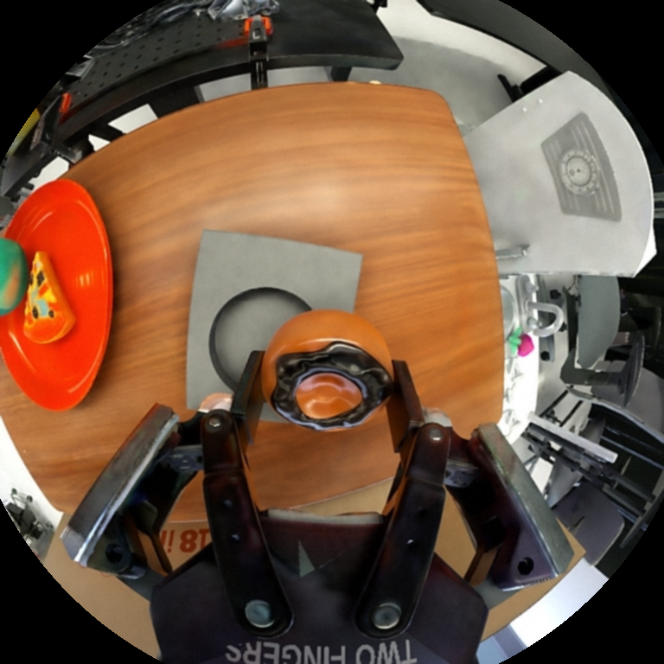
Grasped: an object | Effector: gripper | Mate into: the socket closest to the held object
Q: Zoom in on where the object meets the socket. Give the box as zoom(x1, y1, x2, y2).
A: zoom(180, 180, 560, 560)
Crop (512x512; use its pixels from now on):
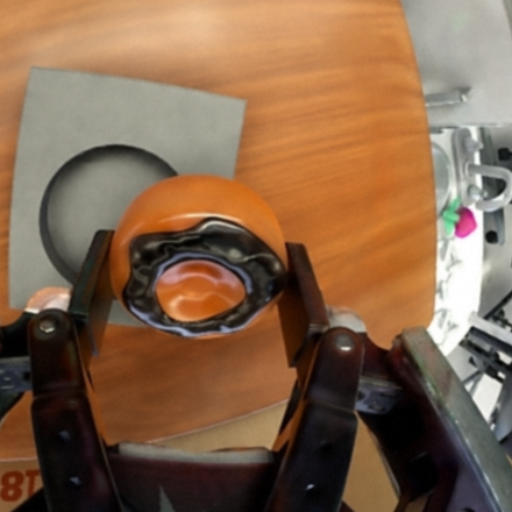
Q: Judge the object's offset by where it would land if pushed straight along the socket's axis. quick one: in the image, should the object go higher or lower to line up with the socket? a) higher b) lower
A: a
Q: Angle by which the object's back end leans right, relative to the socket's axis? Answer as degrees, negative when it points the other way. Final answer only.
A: -11
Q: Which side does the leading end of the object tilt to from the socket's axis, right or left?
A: Right
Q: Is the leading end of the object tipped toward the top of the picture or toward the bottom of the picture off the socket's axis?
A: Up
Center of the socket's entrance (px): [116, 226]
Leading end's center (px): [199, 242]
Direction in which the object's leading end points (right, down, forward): [0.01, -0.53, 0.85]
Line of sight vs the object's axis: 38°
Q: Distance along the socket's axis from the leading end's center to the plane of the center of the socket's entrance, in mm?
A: Can't tell exactly from nearly end-on: about 7 to 22 mm. A side view would help.
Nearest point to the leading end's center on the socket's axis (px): [114, 235]
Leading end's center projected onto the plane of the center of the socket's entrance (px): [192, 232]
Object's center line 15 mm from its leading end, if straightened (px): [206, 254]
